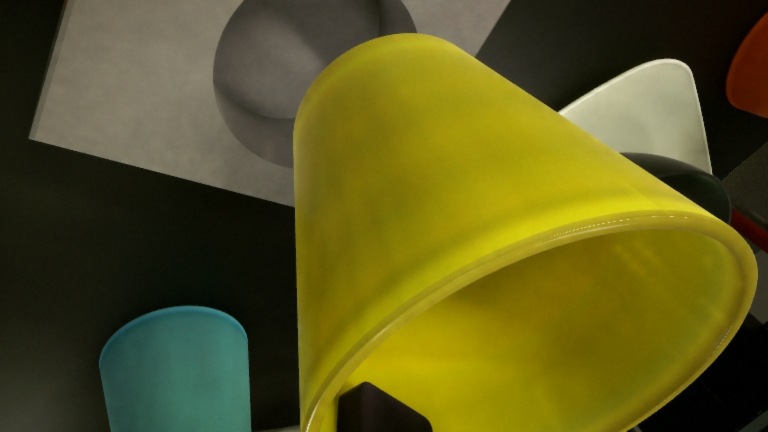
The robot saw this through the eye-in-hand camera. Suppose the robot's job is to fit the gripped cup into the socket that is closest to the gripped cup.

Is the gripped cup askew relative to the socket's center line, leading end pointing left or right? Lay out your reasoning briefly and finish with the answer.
Leading end at (392, 128)
50 mm back along its center line: (461, 256)
If it were straight, that would be at (482, 242)
The difference has a component of 19.1 px left
At about 4.44 px/mm, that's 19.1 / 4.44 = 4.3 mm
Its back end leans asin(4.3 / 50) = 5° that way, so its leading end points right
Answer: Right
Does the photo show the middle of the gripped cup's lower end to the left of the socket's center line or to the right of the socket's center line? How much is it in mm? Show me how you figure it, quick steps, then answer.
Leading end at (392, 128), socket at (323, 78)
Gap along the axis ≈ 33.4 mm
Pushed straight in, it lands at (353, 79)
Its miss has a component of 30.4 px right
Scale that way ≈ 3.08 px/mm
Offset = 30.4 / 3.08 = 9.9 mm
Answer: 9.9 mm right
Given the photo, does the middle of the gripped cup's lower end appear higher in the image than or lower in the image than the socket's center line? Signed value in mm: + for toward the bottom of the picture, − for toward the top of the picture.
1.8
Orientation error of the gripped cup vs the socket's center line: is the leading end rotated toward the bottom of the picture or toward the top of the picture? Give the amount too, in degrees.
3° up
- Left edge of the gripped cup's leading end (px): (292, 142)
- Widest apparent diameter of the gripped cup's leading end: 202 px
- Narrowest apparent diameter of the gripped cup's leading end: 163 px
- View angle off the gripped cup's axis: 37°
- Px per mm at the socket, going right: 3.1
